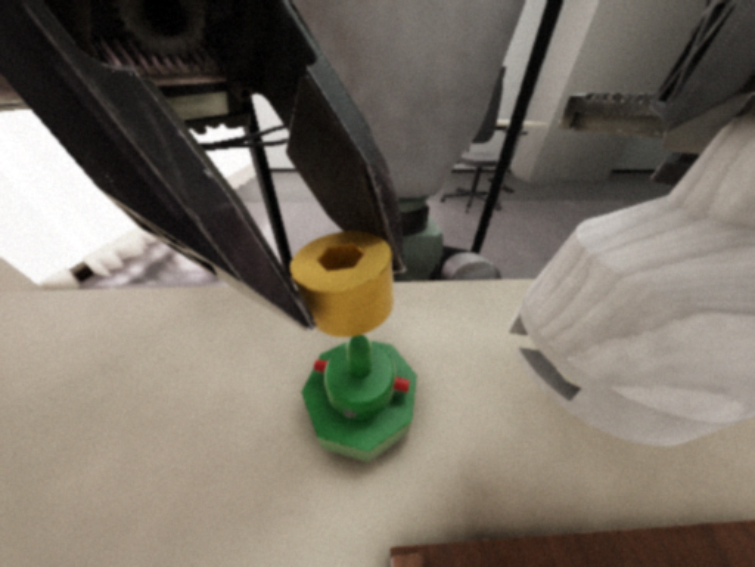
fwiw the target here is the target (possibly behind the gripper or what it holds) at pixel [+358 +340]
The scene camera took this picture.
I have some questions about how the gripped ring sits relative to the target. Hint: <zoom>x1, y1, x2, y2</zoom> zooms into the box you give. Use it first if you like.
<zoom>290, 220, 440, 370</zoom>
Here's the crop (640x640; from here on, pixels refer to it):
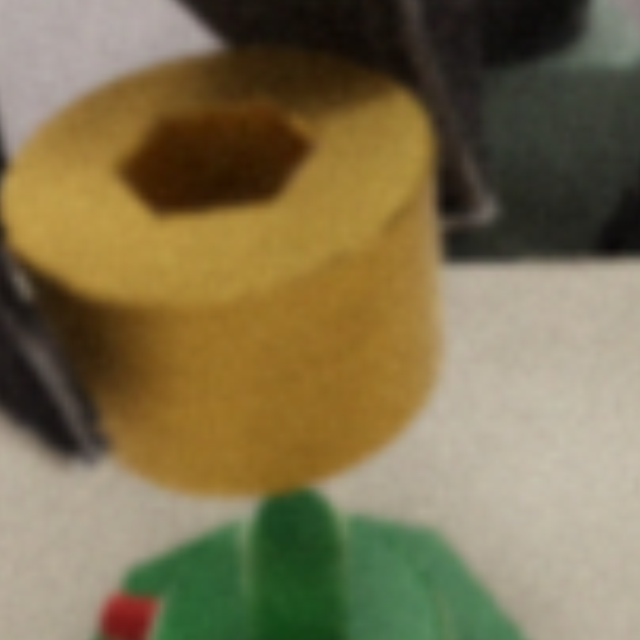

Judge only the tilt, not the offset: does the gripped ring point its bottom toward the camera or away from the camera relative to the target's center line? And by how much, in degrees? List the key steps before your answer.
Bottom at [262, 348]
10 mm back along its center line: [237, 241]
If it were straight, that would be at [253, 235]
The difference has a component of 4.3 px toward the camera
At about 9.06 px/mm, that's 4.3 / 9.06 = 0.5 mm
Its rear end leans asin(0.5 / 10) = 3° that way, so its bottom points away from the camera
Final answer: 3° away

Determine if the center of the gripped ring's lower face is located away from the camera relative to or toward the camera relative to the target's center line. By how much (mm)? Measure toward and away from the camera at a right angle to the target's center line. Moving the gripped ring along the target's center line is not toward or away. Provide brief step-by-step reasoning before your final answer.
Bottom at [262, 348], target at [292, 513]
Gap along the axis ≈ 16.5 mm
Pushed straight on, it lands at [273, 496]
Its miss has a component of 18.5 px away from the camera
Scale that way ≈ 9.87 px/mm
Offset = 18.5 / 9.87 = 1.9 mm
Final answer: 1.9 mm away

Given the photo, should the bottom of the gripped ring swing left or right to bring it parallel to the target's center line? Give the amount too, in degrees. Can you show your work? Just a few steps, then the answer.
Bottom at [262, 348]
10 mm back along its center line: [237, 241]
If it were straight, that would be at [253, 235]
The difference has a component of 16.9 px left
At about 15.63 px/mm, that's 16.9 / 15.63 = 1.1 mm
Its rear end leans asin(1.1 / 10) = 6° that way, so its bottom points right
Final answer: 6° left

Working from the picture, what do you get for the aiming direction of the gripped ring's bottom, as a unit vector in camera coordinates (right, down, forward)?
[0.09, 0.75, 0.66]

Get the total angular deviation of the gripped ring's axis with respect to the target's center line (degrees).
7
